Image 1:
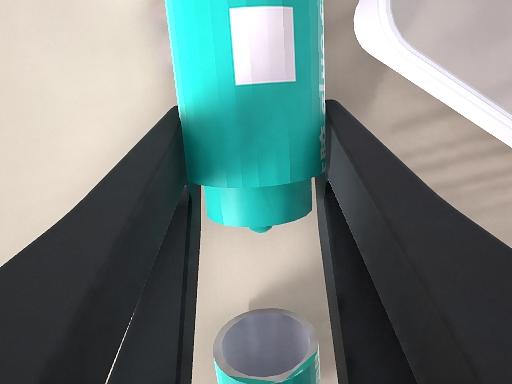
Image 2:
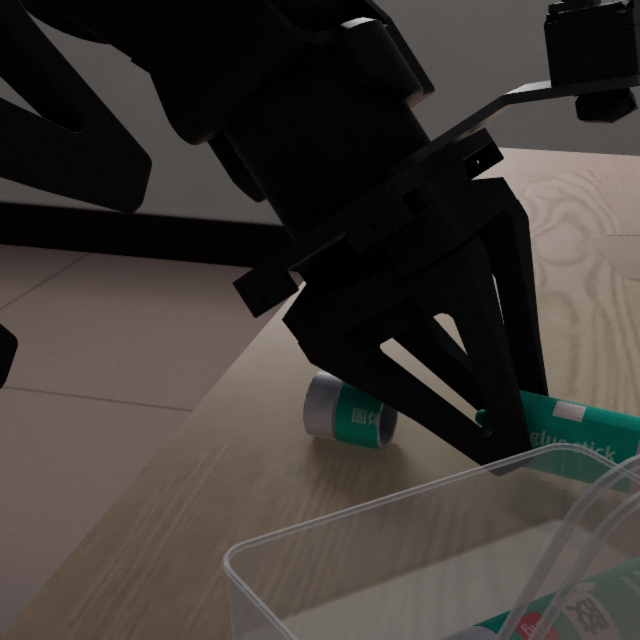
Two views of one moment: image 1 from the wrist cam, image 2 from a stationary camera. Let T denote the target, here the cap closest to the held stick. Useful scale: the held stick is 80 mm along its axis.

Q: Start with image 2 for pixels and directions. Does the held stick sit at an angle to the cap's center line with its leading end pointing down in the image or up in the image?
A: up
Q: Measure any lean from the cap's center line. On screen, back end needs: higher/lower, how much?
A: Higher, 3°
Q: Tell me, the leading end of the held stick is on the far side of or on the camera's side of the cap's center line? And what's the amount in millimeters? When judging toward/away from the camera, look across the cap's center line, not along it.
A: 5 mm to the camera's side
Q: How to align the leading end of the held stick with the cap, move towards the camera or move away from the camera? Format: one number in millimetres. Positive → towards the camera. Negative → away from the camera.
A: -5
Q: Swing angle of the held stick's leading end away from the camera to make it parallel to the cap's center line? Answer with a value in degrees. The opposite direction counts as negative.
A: 0
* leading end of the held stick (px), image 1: [261, 232]
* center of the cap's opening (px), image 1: [265, 341]
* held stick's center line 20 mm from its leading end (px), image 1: [253, 126]
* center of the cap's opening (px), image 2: [388, 416]
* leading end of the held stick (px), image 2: [475, 416]
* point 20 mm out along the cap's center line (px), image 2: [442, 426]
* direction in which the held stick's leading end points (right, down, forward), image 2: [-0.91, -0.19, 0.36]
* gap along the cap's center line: 32 mm
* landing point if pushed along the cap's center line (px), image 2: [387, 400]
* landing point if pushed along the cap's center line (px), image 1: [274, 364]
